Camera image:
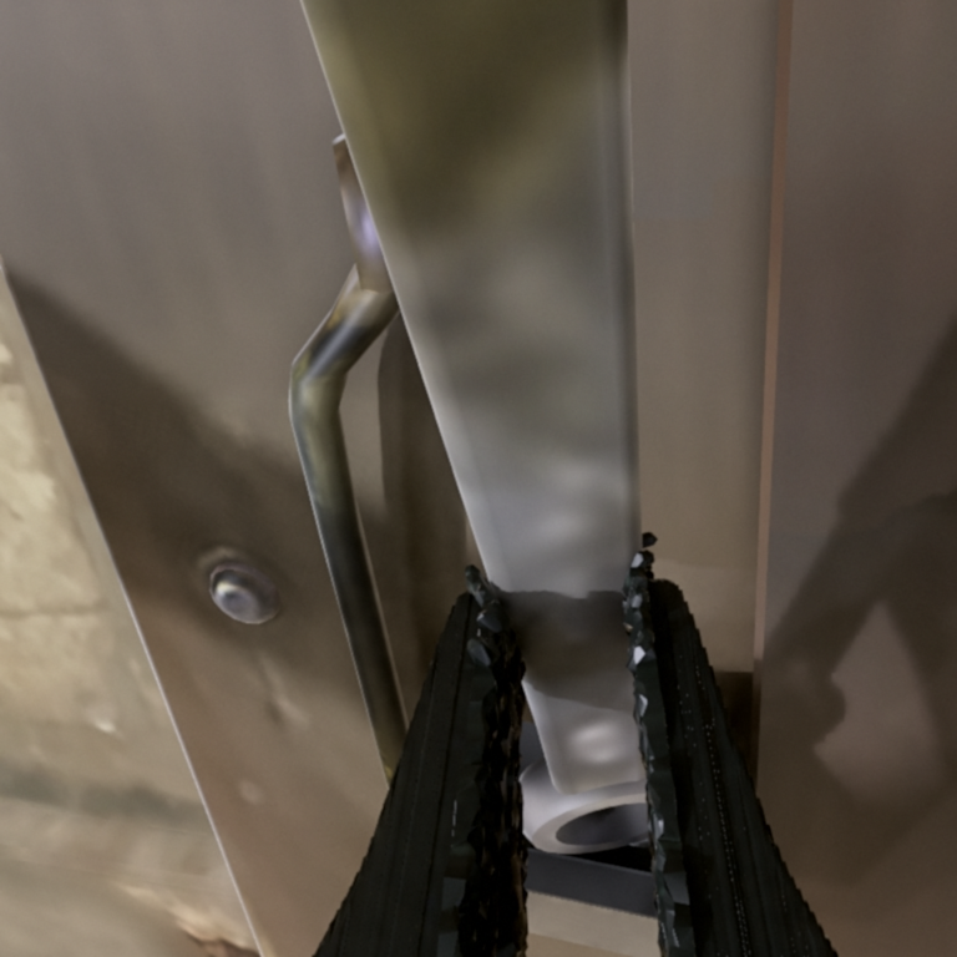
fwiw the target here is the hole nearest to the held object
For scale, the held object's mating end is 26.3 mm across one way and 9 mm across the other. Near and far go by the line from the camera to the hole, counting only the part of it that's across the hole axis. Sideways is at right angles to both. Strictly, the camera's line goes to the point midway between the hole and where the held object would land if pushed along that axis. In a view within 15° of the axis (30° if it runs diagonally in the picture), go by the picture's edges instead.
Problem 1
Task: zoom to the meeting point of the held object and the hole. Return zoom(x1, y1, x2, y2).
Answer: zoom(430, 500, 830, 900)
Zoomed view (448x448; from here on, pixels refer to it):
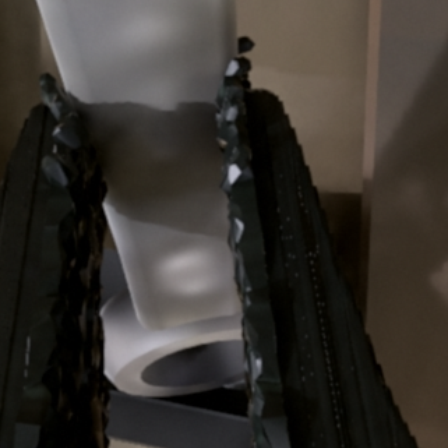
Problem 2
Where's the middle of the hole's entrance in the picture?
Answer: [170, 366]
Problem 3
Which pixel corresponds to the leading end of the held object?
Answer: [202, 360]
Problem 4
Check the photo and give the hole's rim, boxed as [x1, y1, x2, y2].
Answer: [72, 316, 269, 420]
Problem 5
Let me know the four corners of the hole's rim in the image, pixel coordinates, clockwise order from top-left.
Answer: [87, 316], [269, 350], [258, 420], [72, 382]
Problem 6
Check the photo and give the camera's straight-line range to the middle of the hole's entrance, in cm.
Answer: 19.3 cm
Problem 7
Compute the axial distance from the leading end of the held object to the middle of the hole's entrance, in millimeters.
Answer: 1.8 mm
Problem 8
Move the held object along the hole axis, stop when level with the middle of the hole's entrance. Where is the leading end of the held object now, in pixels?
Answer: [203, 363]
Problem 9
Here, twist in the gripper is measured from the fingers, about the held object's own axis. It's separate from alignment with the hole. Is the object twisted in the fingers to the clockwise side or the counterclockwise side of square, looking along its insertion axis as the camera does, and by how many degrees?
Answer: the counterclockwise side, 11 degrees
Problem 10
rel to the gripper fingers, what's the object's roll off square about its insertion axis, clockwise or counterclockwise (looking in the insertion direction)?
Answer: counterclockwise
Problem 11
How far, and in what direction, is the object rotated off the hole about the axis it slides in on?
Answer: 24 degrees counterclockwise
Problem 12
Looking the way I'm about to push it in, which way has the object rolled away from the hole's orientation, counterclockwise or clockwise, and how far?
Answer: Counterclockwise, 24°.
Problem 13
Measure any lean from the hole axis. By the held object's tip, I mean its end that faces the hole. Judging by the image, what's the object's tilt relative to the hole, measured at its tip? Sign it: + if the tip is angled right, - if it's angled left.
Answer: -3°
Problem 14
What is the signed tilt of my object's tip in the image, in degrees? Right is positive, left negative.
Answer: -3°
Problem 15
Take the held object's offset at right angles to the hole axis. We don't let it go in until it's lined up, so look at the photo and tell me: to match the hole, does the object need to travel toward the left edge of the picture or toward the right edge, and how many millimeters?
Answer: Toward the left edge, 4.5 mm
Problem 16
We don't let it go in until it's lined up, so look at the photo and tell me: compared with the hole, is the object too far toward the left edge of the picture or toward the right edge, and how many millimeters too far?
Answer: Toward the right edge, 4.5 mm
